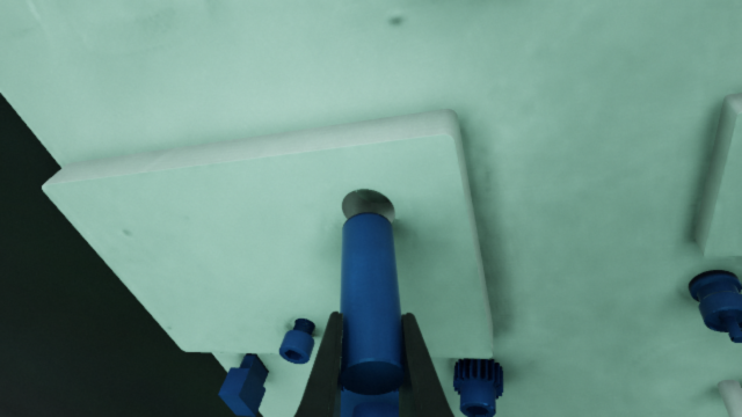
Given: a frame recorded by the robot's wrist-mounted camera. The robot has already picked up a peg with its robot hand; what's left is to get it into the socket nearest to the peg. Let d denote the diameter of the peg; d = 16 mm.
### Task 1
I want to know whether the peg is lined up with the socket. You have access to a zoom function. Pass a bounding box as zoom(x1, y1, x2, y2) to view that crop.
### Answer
zoom(220, 150, 480, 410)
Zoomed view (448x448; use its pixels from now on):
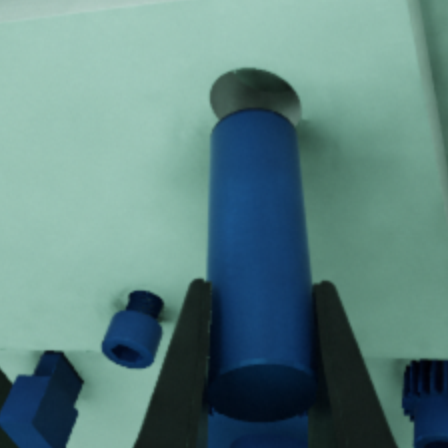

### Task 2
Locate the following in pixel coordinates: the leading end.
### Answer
[253, 139]

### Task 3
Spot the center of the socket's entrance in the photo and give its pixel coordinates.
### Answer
[255, 105]

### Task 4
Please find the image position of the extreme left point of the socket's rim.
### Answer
[210, 92]

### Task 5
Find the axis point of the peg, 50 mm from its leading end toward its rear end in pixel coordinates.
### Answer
[263, 394]

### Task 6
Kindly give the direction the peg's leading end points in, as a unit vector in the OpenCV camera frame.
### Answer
[-0.03, -0.65, 0.76]

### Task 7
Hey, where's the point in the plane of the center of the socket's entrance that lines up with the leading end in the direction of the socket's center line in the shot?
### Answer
[258, 122]

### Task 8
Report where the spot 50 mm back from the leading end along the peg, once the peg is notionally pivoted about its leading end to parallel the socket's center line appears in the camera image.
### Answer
[181, 391]

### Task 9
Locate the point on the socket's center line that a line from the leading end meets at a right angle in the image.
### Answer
[250, 121]

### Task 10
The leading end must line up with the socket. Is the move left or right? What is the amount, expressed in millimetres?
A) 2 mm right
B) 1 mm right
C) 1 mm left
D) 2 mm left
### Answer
D

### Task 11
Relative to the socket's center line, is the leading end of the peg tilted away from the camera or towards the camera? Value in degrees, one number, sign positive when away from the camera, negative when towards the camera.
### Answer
4

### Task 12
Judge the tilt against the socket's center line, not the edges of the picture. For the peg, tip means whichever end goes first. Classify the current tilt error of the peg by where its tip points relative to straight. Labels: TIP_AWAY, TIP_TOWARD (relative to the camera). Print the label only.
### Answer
TIP_AWAY

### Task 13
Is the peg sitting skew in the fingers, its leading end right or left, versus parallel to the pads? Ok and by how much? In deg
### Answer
left, 1°

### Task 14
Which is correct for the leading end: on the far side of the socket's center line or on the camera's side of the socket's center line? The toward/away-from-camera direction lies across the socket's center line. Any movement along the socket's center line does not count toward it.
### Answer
far side

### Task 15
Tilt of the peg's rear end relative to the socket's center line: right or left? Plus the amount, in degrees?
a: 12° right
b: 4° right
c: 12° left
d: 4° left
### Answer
a

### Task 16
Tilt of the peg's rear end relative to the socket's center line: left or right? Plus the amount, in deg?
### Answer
right, 12°
